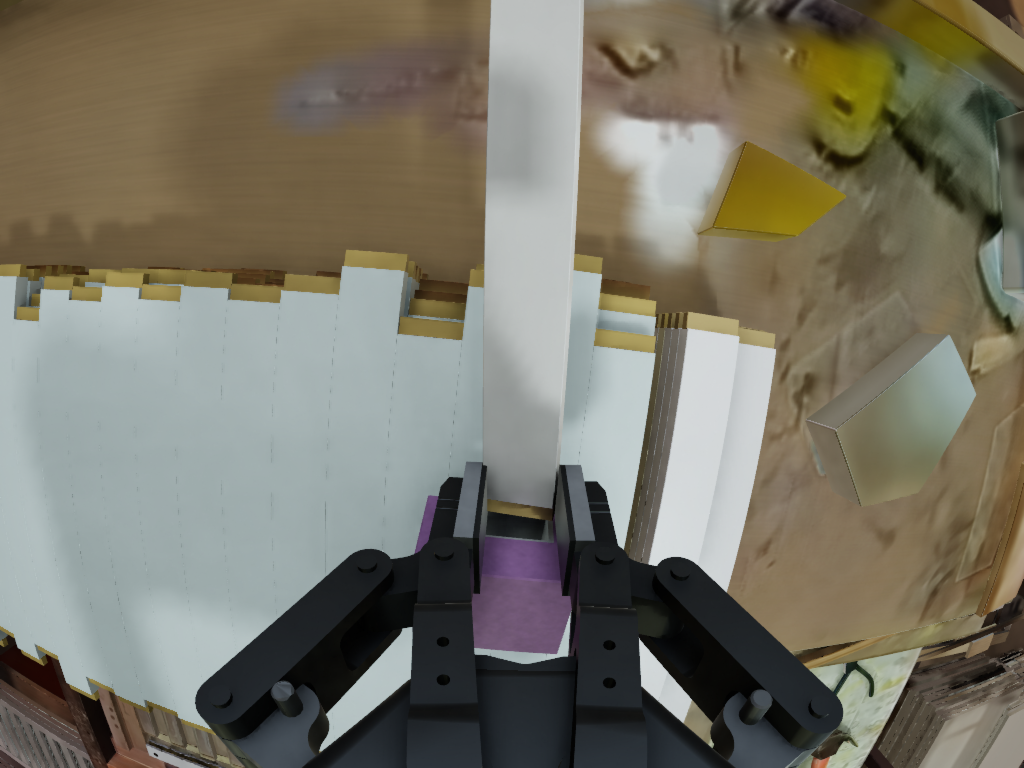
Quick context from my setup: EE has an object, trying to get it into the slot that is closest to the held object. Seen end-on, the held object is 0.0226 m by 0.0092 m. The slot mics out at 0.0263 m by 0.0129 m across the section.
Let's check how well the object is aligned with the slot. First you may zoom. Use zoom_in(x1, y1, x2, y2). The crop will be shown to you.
zoom_in(370, 210, 740, 580)
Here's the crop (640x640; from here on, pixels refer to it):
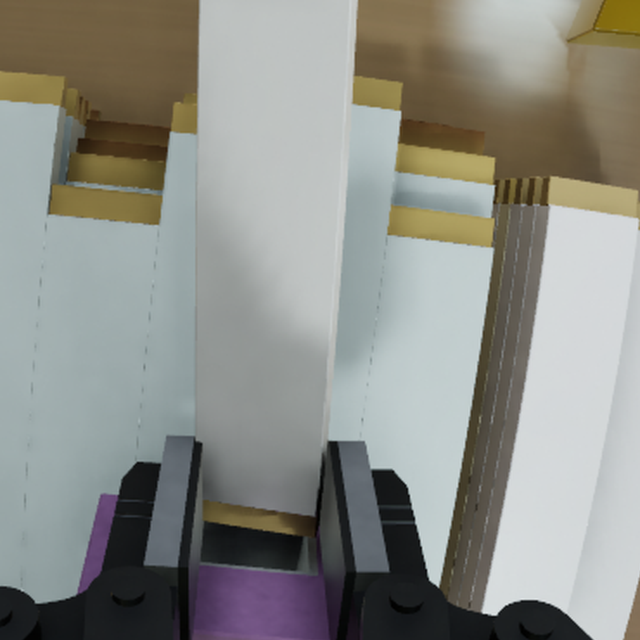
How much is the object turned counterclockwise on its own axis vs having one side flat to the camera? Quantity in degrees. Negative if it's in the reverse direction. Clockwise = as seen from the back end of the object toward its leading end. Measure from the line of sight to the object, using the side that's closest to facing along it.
-10
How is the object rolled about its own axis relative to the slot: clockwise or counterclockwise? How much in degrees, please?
Clockwise, 12°
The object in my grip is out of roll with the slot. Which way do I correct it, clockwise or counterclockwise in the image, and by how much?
Counterclockwise, by 12°.
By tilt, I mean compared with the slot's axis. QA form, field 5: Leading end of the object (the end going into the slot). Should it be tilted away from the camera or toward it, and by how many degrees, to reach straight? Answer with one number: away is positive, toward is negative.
3°
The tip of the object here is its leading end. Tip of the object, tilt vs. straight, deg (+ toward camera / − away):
3°
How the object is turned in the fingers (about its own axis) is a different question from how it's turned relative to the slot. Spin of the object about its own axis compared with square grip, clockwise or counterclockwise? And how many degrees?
Clockwise, 12°
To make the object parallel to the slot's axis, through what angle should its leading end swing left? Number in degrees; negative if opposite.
6
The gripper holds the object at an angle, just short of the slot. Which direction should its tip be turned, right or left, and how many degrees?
Left, 6 degrees
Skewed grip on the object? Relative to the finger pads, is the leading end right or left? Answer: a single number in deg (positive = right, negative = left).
0
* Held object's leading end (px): (258,522)
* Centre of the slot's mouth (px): (240,543)
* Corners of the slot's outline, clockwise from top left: (175,514), (306,528), (309,572), (169,558)
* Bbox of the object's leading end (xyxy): [197, 506, 319, 538]
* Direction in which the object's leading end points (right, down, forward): [-0.03, 0.92, 0.39]
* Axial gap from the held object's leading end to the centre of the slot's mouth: 6.0 mm
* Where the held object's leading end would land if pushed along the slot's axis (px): (254,545)
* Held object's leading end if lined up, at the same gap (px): (244,519)
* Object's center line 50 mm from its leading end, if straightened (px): (297,285)
